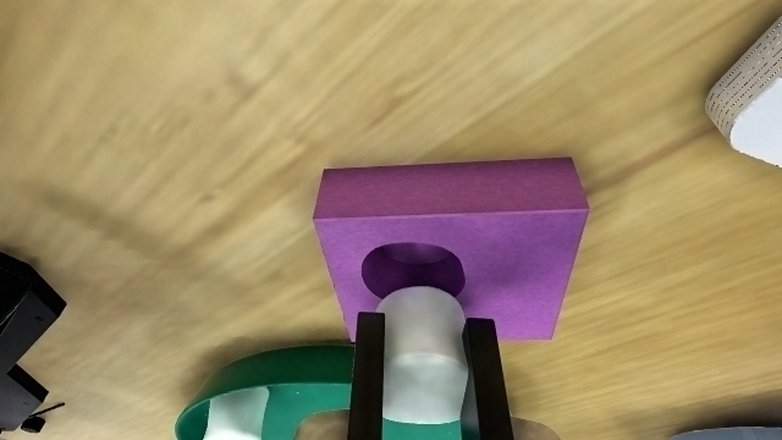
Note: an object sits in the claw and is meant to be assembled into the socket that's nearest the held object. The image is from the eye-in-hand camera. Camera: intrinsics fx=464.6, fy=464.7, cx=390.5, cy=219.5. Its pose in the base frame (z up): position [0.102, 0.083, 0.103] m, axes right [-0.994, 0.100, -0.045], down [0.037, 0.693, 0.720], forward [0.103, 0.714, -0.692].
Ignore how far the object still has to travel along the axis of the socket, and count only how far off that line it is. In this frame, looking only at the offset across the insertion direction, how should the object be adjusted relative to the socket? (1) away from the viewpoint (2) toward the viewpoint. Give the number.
2

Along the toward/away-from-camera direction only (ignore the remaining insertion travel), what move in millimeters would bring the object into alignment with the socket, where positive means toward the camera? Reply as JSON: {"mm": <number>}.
{"mm": 15.6}

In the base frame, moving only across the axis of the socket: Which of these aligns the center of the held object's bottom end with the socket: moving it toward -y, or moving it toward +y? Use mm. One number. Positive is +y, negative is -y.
-15.7

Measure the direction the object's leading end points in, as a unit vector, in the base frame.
[0.05, 0.26, -0.96]

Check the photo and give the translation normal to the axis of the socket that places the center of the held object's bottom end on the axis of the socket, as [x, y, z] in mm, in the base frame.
[1.1, -15.7, 0.0]

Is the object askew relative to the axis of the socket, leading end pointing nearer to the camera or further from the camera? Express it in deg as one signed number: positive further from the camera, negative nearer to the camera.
15

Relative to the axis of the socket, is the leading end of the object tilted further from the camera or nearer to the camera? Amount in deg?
15 degrees further

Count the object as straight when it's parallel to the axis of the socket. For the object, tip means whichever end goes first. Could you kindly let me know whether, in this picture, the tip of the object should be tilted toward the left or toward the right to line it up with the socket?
The tip should be tilted toward the right.

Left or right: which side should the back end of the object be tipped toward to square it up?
Left
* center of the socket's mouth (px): [412, 277]
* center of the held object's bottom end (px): [419, 318]
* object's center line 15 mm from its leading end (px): [420, 355]
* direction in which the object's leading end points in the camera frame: [0.02, -0.51, 0.86]
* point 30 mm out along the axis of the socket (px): [410, 375]
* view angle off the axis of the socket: 53 degrees
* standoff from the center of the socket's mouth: 4.2 mm
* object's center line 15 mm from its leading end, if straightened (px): [419, 364]
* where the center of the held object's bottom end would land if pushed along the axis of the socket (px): [419, 307]
